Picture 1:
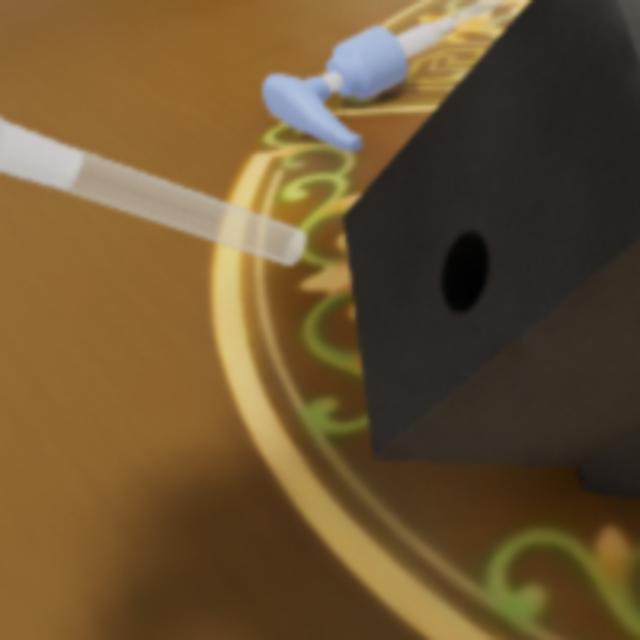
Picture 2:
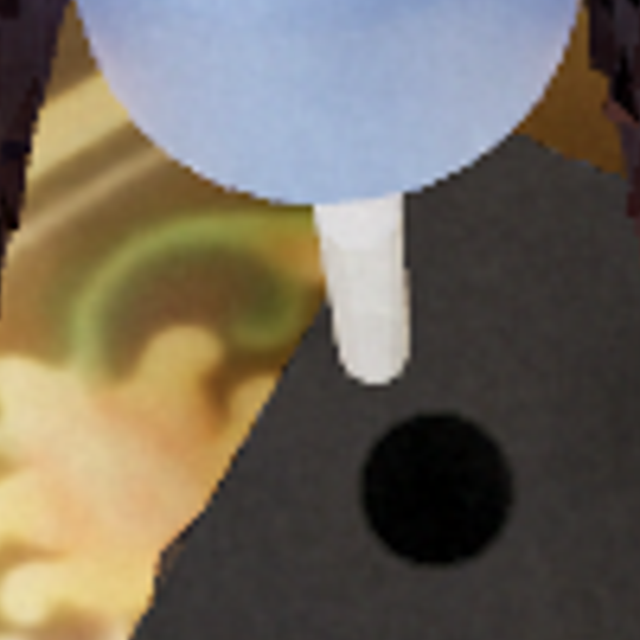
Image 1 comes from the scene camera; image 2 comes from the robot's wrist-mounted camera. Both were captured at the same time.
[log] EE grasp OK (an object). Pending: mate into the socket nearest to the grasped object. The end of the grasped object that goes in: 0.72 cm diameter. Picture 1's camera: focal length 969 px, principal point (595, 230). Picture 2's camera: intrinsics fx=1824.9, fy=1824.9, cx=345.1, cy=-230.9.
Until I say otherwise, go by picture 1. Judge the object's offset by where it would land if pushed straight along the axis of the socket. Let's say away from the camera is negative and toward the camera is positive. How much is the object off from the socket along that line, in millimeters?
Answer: +3 mm
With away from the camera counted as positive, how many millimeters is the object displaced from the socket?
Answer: -3 mm
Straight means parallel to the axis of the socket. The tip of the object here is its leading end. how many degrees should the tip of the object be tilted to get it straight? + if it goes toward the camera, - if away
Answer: +3°
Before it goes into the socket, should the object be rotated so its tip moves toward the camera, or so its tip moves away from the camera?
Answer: It should be rotated so its tip moves toward the camera.
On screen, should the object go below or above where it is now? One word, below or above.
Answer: above
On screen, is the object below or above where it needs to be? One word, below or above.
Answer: below
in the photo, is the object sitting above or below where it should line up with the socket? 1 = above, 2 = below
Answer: 2
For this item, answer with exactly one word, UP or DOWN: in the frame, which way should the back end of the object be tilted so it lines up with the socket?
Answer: DOWN
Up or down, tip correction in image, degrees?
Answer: Up 8°
